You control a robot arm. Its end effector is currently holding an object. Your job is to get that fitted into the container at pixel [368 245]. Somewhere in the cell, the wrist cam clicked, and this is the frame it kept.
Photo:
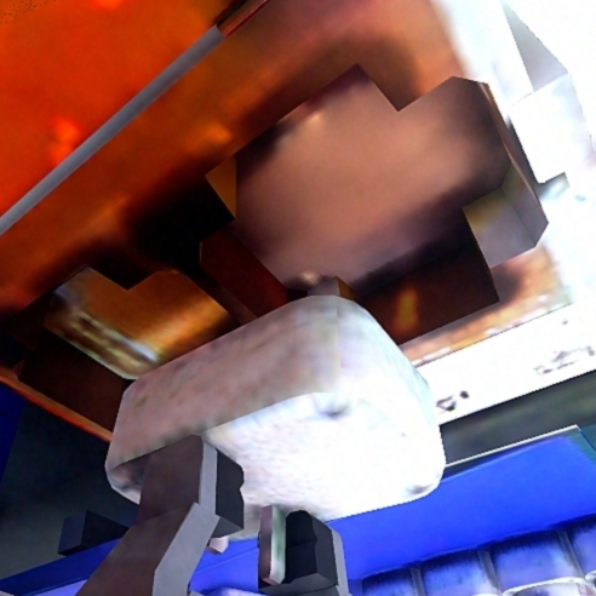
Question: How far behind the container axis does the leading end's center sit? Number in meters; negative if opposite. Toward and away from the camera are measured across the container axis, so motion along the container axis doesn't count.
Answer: 0.020
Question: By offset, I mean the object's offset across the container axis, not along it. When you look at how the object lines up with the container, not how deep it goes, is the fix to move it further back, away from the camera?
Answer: No
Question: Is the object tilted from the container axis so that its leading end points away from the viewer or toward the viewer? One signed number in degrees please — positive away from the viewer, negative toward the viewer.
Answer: 1
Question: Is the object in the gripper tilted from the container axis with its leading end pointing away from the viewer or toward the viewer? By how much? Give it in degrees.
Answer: away, 1°
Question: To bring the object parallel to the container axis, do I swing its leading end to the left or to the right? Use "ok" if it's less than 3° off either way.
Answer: left
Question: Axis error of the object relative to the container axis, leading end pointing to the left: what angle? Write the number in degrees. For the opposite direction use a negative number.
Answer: -4
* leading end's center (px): x=269, y=389
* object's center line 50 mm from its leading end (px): x=262, y=567
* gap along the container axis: 0.031 m
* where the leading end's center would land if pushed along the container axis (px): x=266, y=310
